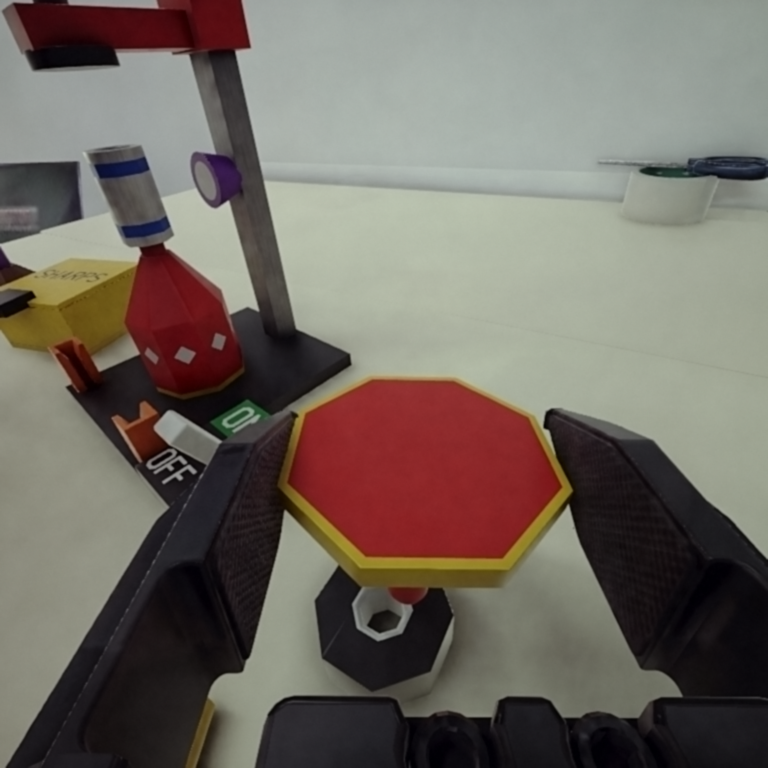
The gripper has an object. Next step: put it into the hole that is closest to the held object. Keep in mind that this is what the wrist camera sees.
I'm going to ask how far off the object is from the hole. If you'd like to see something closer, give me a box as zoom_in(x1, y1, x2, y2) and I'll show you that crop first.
zoom_in(290, 470, 510, 690)
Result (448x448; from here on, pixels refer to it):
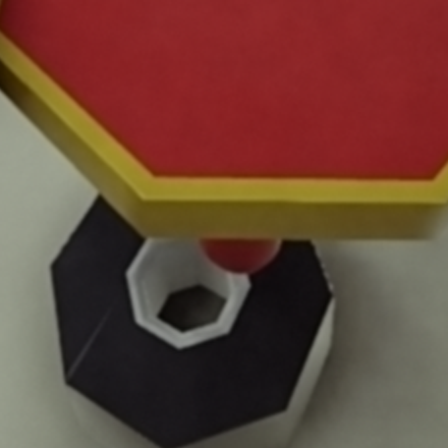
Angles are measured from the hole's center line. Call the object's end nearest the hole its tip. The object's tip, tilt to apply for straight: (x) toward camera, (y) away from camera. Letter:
y
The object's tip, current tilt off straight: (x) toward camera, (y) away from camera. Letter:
x
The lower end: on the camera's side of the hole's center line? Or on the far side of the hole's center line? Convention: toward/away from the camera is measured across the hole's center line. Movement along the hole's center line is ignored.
camera's side
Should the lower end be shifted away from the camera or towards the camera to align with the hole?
away
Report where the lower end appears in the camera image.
(237, 240)
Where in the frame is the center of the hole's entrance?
(187, 279)
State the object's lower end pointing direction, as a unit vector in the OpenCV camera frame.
[-0.03, 0.84, 0.55]
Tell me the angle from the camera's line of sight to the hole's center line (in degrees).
25
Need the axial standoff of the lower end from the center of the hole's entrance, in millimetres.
14
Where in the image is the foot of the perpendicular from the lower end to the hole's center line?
(181, 237)
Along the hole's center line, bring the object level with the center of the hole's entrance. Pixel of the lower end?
(240, 283)
